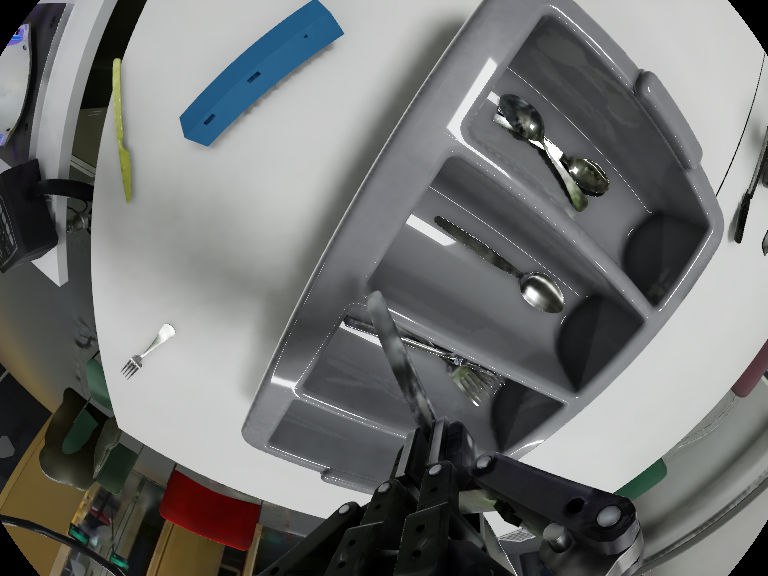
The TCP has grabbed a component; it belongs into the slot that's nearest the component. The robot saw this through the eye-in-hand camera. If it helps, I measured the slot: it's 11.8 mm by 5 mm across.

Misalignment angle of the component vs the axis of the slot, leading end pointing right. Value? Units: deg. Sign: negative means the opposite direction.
5

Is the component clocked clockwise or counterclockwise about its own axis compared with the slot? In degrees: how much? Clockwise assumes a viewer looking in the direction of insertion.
0°

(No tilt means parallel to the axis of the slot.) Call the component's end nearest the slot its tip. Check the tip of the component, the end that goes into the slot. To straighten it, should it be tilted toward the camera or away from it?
Toward the camera

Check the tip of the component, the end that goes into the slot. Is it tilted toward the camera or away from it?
Away from it

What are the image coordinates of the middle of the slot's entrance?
(253, 77)

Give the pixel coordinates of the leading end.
(371, 294)

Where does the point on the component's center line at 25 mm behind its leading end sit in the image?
(389, 334)

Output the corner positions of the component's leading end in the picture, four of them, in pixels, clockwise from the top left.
(362, 298), (377, 289), (380, 290), (366, 300)

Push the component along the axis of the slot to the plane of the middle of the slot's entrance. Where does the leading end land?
(254, 76)

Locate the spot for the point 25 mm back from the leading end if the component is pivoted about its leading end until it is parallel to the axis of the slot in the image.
(393, 334)

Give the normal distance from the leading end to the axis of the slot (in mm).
1
